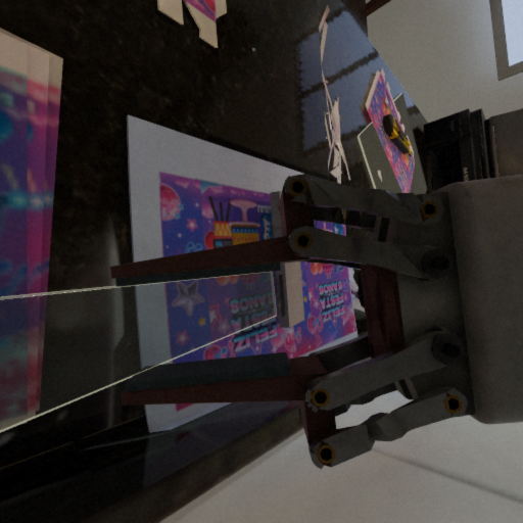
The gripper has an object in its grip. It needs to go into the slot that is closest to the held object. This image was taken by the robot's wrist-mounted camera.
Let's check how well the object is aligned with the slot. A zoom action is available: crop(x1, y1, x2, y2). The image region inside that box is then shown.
crop(160, 180, 310, 330)
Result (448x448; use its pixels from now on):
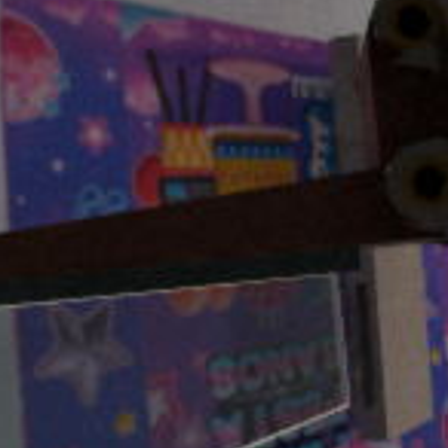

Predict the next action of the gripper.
Shift the object 3.7 mm toward the bottom of the picture and 3.5 mm further from the camera. Then slide it straight in.
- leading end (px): (340, 338)
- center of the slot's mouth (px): (365, 346)
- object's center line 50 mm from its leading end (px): (236, 364)
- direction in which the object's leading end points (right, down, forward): [0.46, -0.02, 0.89]
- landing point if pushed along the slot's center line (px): (373, 330)
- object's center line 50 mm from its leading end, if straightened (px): (238, 361)
